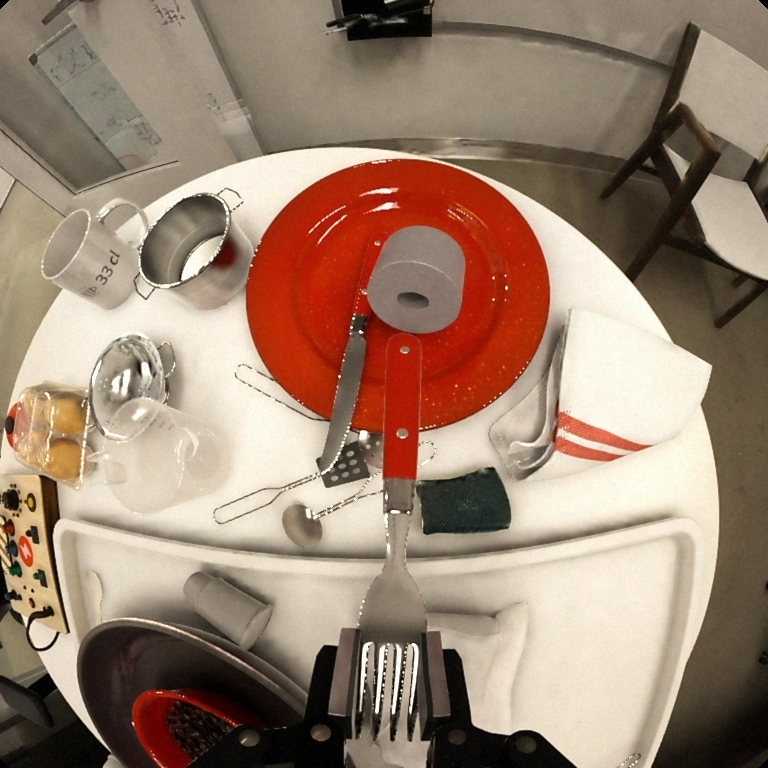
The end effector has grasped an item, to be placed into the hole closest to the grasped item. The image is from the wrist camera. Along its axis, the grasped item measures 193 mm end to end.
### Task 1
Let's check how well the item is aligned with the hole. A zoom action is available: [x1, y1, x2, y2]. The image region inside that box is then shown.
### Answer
[260, 250, 490, 480]
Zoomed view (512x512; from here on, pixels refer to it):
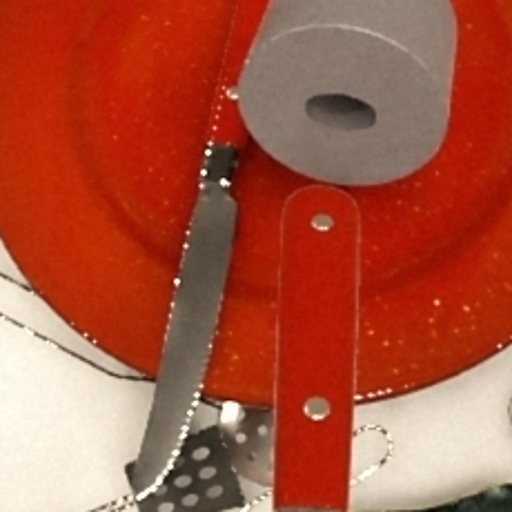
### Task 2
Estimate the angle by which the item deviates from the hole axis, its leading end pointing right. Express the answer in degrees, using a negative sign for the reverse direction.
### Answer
-8
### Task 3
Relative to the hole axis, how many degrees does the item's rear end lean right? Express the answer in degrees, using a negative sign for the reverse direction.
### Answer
8
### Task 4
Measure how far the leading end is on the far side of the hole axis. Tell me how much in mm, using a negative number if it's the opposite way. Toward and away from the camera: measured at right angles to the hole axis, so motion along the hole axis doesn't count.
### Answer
-4.5
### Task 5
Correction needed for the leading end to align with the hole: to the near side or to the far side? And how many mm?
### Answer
4.5 mm to the far side
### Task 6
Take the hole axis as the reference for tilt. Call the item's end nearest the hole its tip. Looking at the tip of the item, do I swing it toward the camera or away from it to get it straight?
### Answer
Toward
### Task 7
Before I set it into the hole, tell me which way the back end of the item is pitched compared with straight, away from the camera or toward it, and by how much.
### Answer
Toward the camera by 7°
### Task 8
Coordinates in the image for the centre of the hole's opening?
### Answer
(340, 112)
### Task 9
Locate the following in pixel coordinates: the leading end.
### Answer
(321, 191)
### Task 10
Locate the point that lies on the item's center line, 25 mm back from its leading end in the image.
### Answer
(319, 264)
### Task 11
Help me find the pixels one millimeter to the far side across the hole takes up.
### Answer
2.6
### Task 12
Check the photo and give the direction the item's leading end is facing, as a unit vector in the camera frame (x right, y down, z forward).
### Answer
[0.06, -0.76, 0.65]
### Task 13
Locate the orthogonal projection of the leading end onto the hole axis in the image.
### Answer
(317, 202)
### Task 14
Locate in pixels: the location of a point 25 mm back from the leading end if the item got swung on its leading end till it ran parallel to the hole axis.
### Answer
(301, 269)
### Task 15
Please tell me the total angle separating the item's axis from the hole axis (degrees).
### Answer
11
